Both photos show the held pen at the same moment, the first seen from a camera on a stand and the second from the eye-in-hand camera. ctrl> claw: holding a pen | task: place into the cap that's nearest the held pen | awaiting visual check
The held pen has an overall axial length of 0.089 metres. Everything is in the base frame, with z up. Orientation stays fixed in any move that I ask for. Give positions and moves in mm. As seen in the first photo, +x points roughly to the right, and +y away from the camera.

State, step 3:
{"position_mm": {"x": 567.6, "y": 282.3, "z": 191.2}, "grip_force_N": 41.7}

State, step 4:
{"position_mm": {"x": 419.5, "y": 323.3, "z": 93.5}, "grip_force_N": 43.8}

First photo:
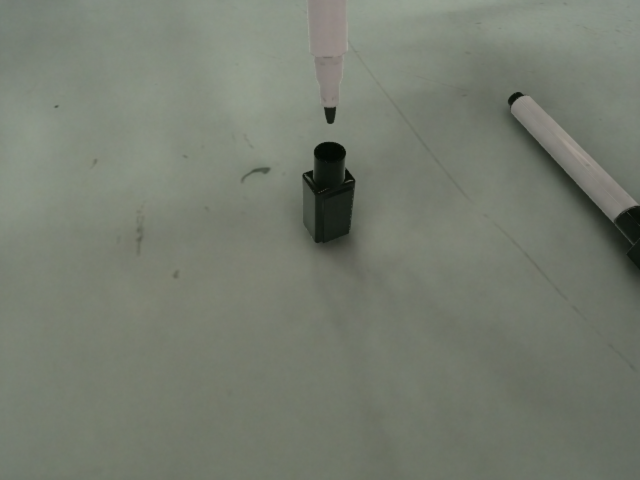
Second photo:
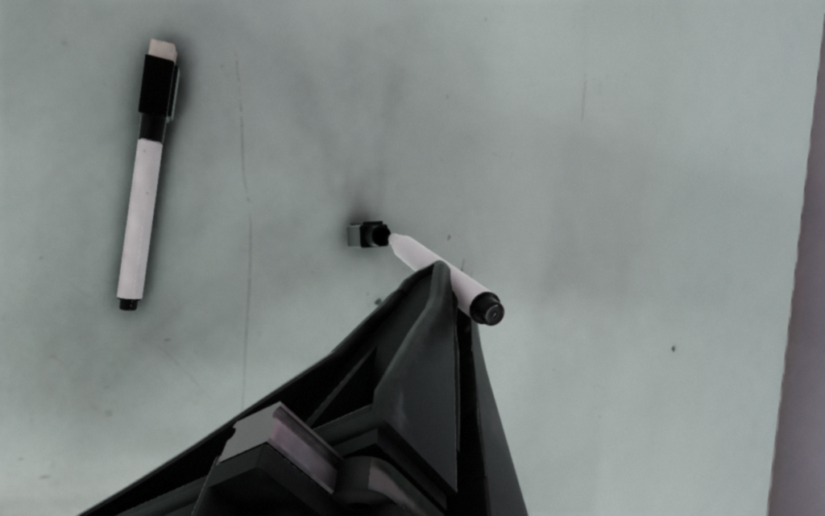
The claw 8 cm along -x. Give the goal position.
{"x": 339.5, "y": 323.3, "z": 93.5}
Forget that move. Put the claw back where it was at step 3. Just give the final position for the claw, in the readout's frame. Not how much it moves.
{"x": 567.6, "y": 282.3, "z": 191.2}
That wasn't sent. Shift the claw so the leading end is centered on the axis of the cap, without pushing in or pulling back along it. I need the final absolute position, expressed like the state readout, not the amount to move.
{"x": 419.7, "y": 323.3, "z": 93.5}
